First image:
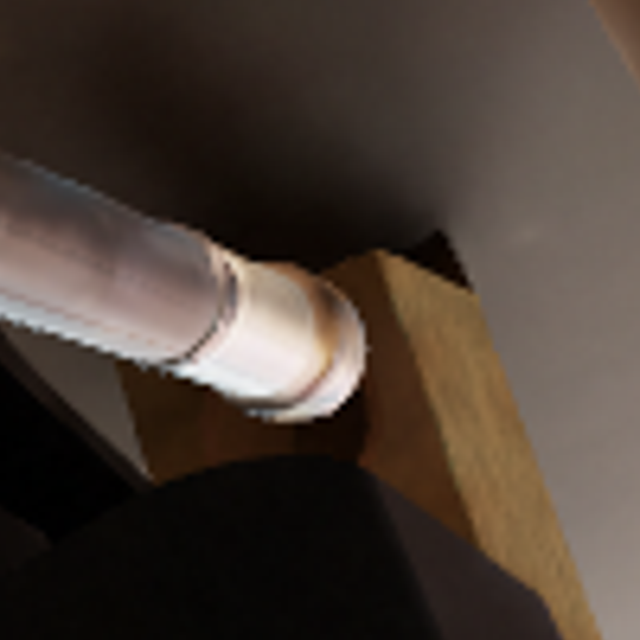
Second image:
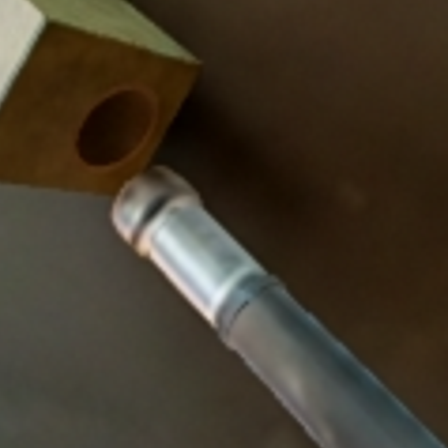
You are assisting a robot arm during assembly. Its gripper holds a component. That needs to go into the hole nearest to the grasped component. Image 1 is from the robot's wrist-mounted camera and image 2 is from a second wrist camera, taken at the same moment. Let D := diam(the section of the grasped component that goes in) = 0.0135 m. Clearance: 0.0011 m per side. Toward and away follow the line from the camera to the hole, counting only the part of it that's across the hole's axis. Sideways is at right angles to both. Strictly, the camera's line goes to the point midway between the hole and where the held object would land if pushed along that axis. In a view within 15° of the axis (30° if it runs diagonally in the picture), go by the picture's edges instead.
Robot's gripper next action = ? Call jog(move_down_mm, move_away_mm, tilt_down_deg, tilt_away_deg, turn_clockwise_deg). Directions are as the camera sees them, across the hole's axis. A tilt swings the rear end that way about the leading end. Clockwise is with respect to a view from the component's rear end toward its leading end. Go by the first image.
jog(6.7, 3.4, 1, 0, 0)

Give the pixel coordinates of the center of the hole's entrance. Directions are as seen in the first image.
(290, 422)

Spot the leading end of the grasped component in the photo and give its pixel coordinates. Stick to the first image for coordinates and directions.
(303, 351)

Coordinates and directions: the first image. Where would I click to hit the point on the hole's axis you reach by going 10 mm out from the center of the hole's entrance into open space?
(248, 410)

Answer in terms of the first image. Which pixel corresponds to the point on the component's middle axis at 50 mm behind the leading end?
(55, 255)

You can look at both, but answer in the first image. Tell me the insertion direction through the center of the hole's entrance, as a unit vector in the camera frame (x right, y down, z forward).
[0.50, 0.25, 0.83]

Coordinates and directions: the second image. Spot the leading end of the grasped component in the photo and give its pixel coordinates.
(140, 194)

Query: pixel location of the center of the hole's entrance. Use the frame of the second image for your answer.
(115, 128)

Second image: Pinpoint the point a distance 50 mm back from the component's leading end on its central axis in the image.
(342, 405)

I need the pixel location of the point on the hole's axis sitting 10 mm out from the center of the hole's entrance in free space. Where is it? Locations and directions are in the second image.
(147, 160)

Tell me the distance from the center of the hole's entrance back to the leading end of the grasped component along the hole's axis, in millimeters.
9.9 mm

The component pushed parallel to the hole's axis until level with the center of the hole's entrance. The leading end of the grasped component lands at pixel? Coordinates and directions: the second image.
(110, 163)

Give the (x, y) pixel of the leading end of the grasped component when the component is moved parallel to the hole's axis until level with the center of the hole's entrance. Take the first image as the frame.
(343, 365)

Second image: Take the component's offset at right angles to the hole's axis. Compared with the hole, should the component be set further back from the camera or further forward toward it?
Further forward

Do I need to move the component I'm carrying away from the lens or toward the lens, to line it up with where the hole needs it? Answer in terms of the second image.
I need to move it toward the lens.
